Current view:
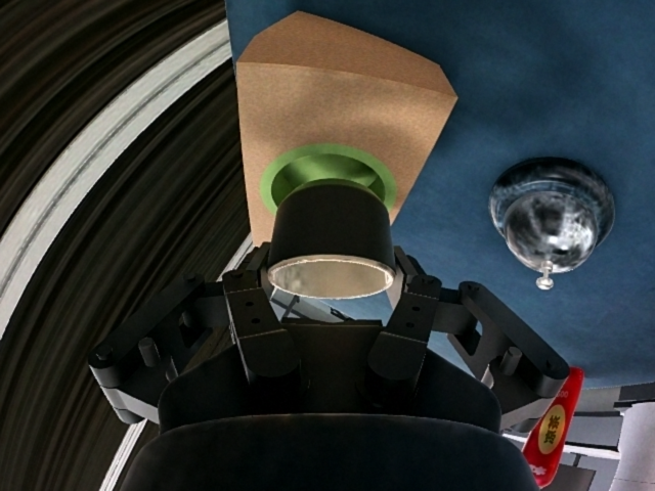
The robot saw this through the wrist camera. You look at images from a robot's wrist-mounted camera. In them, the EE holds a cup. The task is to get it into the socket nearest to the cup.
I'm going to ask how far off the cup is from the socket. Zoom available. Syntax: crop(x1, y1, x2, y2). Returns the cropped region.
crop(180, 120, 440, 380)
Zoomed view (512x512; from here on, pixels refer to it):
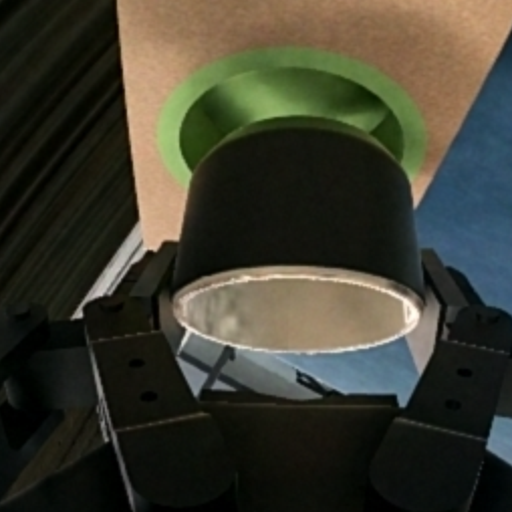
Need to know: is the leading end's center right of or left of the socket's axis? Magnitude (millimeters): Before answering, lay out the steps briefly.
Leading end at [300, 169], socket at [291, 151]
Gap along the axis ≈ 6.6 mm
Pushed straight in, it lands at [301, 150]
Its miss has a component of 10.1 px right
Scale that way ≈ 3.71 px/mm
Offset = 10.1 / 3.71 = 2.7 mm
Answer: 2.7 mm right
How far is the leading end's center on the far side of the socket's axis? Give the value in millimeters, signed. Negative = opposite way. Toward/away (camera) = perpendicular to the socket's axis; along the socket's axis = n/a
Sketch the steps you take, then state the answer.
Leading end at [300, 169], socket at [291, 151]
Gap along the axis ≈ 6.6 mm
Pushed straight in, it lands at [301, 150]
Its miss has a component of 1.4 px towards the camera
Scale that way ≈ 2.39 px/mm
Offset = 1.4 / 2.39 = 0.6 mm
Answer: -0.6
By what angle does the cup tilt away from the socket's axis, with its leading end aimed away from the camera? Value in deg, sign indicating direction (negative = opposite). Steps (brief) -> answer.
If it were straight, the cup would be seen about 51° from end-on
It's seen about 57° from end-on
Its tail end leans 57 - 51 = 6° away from the camera, so its leading end points towards the camera
Answer: -6
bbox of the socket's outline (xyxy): [179, 67, 404, 214]
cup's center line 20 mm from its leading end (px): [299, 237]
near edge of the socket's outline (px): [293, 67]
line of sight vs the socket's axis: 50°
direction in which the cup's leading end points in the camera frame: [0.03, -0.90, 0.43]
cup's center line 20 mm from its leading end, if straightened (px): [298, 233]
